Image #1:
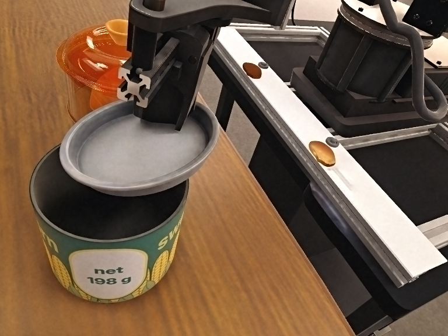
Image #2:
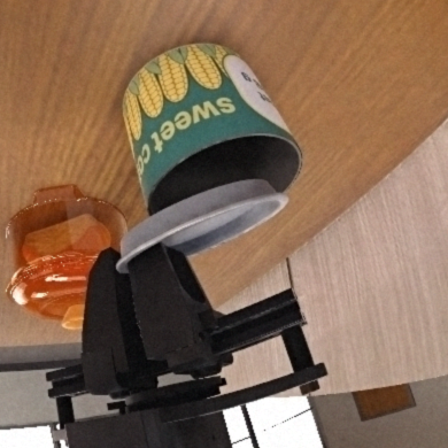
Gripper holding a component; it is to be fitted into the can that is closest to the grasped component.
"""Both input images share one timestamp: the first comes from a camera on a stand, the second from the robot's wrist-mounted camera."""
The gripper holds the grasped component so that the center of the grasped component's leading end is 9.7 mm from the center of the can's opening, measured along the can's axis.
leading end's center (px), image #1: [145, 148]
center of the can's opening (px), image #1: [114, 178]
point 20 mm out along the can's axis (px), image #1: [114, 144]
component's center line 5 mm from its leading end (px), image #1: [143, 139]
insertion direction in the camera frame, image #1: [-0.22, 0.69, 0.69]
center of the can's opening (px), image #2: [227, 189]
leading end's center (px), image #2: [196, 218]
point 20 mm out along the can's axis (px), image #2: [245, 233]
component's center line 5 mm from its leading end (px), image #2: [201, 230]
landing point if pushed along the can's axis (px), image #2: [188, 196]
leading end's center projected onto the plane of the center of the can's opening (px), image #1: [144, 163]

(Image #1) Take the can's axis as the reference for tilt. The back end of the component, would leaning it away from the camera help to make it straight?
No

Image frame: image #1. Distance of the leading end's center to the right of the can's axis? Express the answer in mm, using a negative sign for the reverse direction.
12.6

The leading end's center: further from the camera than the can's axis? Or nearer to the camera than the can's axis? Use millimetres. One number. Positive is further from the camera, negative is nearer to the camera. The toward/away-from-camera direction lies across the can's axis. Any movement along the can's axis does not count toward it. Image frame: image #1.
9.6

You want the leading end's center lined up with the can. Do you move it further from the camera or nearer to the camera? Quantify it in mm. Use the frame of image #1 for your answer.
nearer, 9.6 mm

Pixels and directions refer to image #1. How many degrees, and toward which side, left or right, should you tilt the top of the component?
14 degrees, right

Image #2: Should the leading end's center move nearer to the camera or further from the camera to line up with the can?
further
